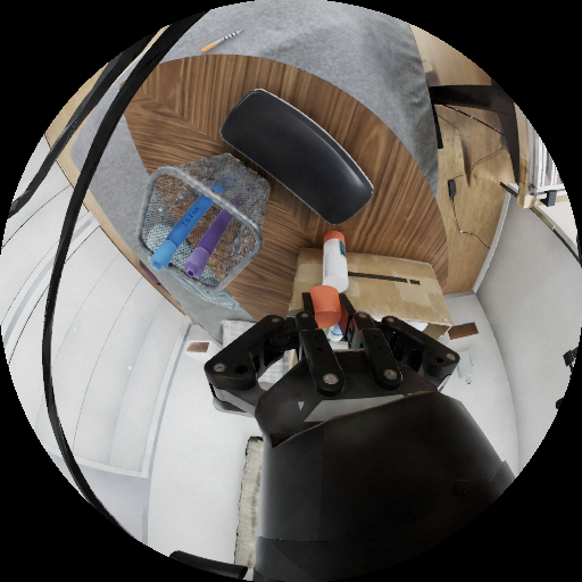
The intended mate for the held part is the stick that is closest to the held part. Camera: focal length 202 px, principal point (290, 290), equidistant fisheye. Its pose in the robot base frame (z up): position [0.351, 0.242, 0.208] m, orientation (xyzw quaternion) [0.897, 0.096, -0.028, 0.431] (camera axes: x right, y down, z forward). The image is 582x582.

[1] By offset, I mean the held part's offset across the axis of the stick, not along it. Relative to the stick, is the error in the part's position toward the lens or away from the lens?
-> Toward the lens
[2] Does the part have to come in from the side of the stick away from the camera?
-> No
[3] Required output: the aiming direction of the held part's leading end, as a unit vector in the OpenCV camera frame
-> [0.03, -0.76, 0.65]
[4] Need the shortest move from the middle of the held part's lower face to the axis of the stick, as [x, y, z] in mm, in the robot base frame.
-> [15.8, -12.9, 0.0]
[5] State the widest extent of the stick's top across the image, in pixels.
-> 26
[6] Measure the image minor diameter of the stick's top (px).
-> 17
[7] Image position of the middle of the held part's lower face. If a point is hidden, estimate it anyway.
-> (322, 295)
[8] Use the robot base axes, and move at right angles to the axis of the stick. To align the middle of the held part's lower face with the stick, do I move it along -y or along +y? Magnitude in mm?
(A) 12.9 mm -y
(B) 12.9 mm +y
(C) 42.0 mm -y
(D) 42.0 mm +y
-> A
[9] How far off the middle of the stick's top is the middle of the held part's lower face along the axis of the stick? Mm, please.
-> 27.6 mm
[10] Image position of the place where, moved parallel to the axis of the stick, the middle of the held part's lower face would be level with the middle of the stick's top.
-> (323, 273)
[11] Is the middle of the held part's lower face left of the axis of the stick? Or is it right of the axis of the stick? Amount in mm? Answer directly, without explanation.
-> 11.5 mm left
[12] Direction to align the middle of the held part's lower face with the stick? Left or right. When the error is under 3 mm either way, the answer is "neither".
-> Right
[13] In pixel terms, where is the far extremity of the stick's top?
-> (335, 293)
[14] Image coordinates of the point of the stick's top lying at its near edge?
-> (335, 275)
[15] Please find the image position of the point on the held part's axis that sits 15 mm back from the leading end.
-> (324, 310)
